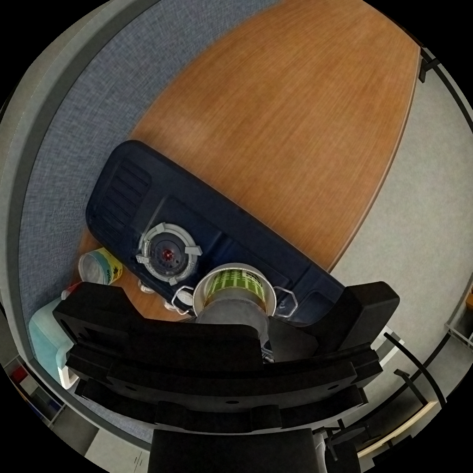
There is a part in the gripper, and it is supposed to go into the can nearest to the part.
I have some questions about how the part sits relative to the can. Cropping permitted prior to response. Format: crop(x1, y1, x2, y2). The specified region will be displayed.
crop(160, 240, 290, 370)
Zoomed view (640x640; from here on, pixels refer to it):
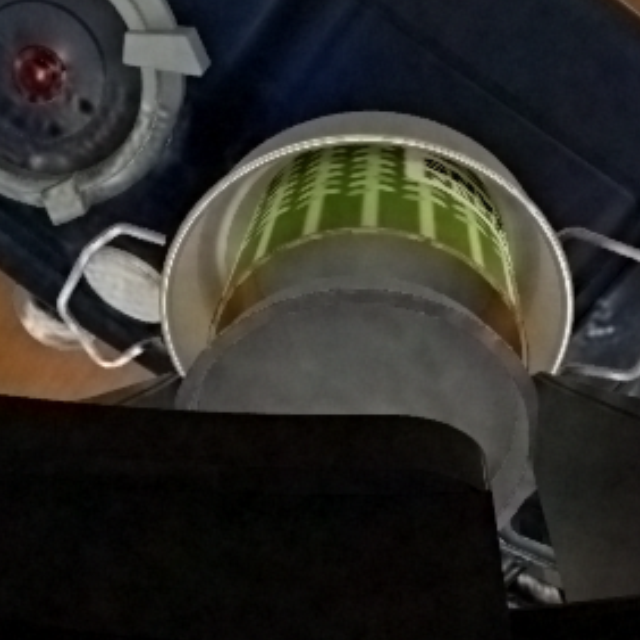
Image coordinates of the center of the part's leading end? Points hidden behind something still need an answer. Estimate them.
(357, 418)
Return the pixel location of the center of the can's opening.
(367, 370)
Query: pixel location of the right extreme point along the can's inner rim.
(522, 376)
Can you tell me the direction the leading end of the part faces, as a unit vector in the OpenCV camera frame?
[-0.03, -0.11, 0.99]
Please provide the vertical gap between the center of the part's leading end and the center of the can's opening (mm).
16
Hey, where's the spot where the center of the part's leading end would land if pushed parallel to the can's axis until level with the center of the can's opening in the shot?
(361, 370)
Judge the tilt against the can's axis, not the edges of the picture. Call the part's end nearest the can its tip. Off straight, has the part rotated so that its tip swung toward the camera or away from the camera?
Away from the camera
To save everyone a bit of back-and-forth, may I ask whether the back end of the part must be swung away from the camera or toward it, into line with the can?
Away
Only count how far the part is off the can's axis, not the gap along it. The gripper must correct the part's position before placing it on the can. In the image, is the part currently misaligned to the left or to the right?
To the left
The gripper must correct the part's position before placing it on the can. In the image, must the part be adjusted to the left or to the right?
To the right
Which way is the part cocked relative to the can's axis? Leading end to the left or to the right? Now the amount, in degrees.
3° left
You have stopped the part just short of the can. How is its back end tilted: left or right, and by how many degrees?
Right, 3°
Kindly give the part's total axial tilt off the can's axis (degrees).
5
